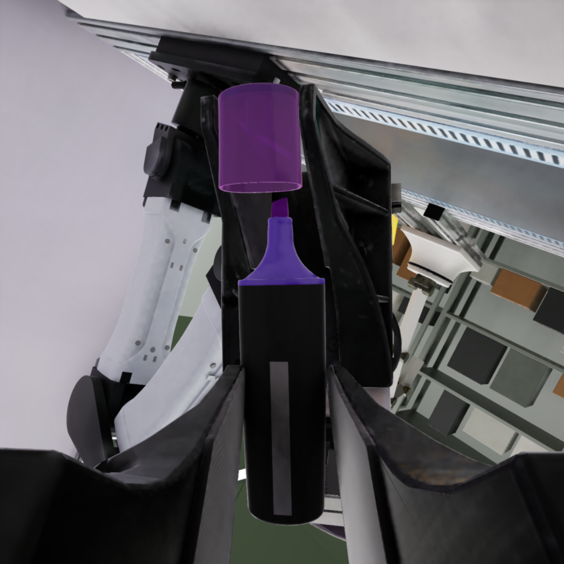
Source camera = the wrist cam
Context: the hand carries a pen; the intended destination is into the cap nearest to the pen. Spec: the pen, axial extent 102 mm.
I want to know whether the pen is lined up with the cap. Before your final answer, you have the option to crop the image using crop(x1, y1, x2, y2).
crop(170, 100, 390, 320)
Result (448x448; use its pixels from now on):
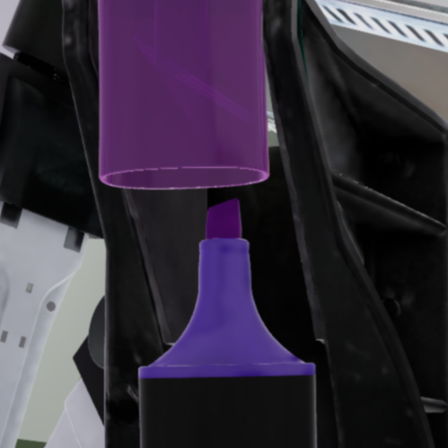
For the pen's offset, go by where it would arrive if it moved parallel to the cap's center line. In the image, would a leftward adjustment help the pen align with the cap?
Yes
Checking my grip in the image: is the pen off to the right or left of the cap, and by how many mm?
Right, 6 mm
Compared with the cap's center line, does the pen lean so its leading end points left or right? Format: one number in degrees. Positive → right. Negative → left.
0
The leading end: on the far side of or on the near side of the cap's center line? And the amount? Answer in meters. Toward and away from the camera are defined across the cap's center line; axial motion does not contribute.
0.003 m to the near side
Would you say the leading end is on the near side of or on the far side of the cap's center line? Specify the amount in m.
0.003 m to the near side
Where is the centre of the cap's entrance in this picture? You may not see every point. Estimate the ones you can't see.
(184, 178)
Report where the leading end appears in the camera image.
(223, 198)
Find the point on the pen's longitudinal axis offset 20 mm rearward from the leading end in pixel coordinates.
(226, 327)
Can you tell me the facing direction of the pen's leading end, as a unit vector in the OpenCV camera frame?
[-0.02, -1.00, 0.00]
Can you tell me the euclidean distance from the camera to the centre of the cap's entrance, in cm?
15.3 cm
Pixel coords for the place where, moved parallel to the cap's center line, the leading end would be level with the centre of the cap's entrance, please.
(223, 174)
